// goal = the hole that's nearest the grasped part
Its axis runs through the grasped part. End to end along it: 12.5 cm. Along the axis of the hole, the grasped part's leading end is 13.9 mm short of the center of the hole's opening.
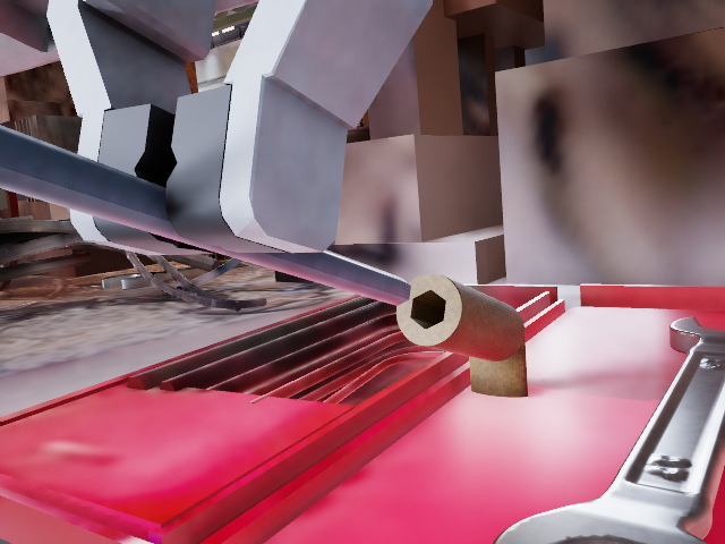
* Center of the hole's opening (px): (428, 309)
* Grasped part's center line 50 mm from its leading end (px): (241, 238)
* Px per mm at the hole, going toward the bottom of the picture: 4.3
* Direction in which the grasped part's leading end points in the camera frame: [0.52, 0.19, 0.84]
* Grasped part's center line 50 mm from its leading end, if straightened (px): (236, 234)
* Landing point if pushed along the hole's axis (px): (428, 301)
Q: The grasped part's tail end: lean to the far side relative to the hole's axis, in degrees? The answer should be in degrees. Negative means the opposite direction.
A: -2
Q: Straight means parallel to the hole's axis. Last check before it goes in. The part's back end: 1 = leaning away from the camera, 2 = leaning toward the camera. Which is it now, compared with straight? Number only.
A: 2
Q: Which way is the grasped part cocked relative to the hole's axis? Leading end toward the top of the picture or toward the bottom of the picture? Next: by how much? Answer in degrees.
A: 0°
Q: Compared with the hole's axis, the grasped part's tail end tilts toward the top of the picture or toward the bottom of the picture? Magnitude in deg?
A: 0°
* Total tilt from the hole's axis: 2°
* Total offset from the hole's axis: 1.8 mm
